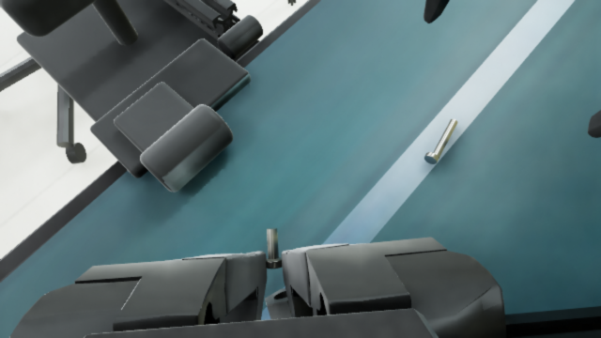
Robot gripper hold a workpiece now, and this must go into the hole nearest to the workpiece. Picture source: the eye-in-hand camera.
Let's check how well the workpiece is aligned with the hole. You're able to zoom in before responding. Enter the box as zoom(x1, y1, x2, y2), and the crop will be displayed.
zoom(210, 200, 340, 330)
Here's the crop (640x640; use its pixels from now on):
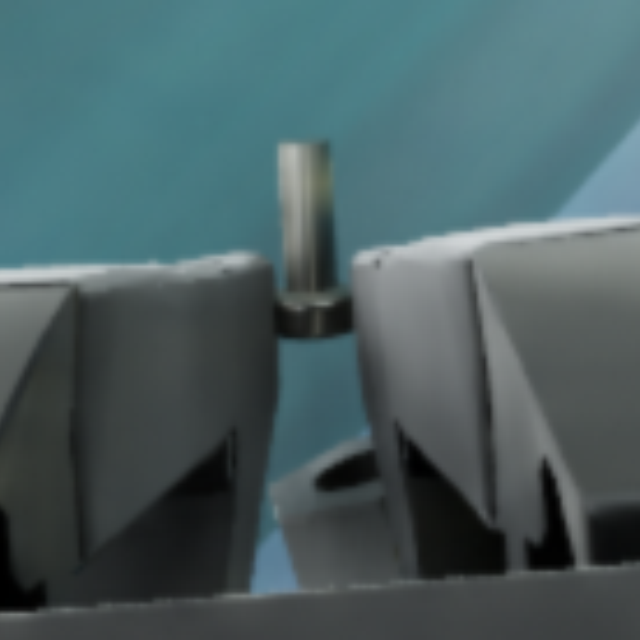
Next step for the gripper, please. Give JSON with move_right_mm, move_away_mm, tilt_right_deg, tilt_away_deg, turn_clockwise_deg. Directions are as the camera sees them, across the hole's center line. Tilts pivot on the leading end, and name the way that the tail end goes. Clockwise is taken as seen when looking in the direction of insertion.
{"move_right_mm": 0.2, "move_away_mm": -0.1, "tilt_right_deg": -14, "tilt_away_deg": 1, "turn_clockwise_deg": 0}
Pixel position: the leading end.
(315, 330)
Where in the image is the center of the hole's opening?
(362, 467)
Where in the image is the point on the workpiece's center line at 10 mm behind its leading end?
(308, 197)
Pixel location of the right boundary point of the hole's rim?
(410, 450)
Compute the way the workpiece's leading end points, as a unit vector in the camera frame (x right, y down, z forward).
[0.05, 1.00, 0.00]
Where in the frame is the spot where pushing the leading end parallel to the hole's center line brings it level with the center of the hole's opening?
(359, 468)
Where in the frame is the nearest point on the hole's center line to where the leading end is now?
(318, 330)
